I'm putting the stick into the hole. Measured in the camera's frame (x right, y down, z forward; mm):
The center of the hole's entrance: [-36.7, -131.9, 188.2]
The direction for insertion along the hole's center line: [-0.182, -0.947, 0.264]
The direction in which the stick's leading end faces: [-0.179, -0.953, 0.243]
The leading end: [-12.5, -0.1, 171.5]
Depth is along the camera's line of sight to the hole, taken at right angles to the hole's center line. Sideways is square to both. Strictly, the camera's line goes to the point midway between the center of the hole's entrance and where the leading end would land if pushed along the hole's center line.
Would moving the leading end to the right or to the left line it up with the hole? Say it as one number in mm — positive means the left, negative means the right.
0.3
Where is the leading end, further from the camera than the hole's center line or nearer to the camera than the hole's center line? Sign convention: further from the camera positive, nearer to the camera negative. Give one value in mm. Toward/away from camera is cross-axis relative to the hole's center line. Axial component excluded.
19.3
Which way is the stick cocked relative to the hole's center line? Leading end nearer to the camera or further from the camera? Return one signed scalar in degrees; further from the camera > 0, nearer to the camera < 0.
-1
